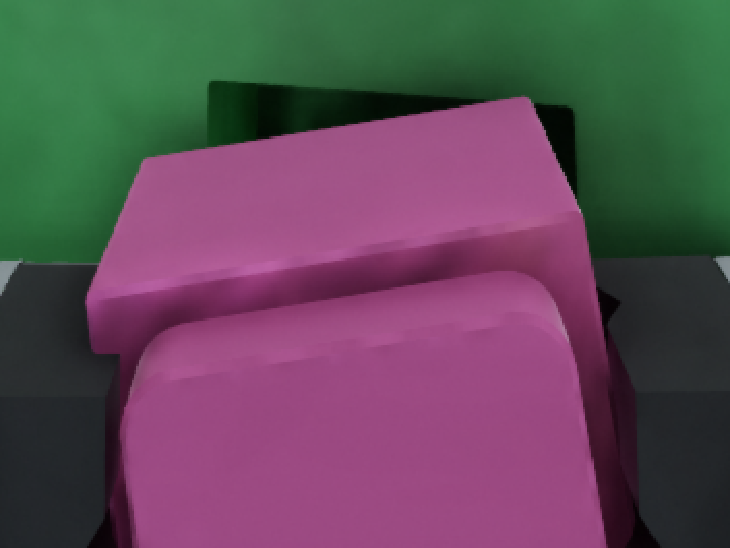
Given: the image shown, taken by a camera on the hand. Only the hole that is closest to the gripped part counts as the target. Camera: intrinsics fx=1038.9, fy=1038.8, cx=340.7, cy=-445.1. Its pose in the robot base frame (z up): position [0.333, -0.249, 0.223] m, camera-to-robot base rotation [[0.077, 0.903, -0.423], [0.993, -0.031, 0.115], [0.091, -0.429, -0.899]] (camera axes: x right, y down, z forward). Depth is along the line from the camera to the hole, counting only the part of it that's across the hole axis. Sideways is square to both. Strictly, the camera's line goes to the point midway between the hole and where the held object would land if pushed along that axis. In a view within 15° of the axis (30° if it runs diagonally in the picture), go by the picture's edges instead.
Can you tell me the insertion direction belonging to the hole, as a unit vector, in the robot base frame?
[-0.24, 0.34, -0.91]
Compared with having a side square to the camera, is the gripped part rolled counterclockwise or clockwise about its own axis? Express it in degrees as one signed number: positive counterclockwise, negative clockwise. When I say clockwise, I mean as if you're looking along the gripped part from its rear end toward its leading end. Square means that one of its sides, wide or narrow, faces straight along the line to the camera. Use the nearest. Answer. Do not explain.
7
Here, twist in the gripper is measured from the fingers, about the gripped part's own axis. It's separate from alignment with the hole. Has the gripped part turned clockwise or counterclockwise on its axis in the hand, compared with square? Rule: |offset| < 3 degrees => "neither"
Counterclockwise
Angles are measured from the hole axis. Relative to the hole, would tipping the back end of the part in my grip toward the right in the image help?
No
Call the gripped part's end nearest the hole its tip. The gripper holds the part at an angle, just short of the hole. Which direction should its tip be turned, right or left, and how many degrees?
Right, 14 degrees
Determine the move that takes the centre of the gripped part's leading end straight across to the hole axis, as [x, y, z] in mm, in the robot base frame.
[0.1, 0.3, 0.1]
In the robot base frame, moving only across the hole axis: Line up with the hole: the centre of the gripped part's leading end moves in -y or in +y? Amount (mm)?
0.3 mm +y
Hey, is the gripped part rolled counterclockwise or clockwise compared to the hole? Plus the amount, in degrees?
8 degrees counterclockwise
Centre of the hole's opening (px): (386, 298)
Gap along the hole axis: 6.0 mm
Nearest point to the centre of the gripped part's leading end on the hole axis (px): (370, 338)
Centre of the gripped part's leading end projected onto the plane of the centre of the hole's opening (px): (381, 296)
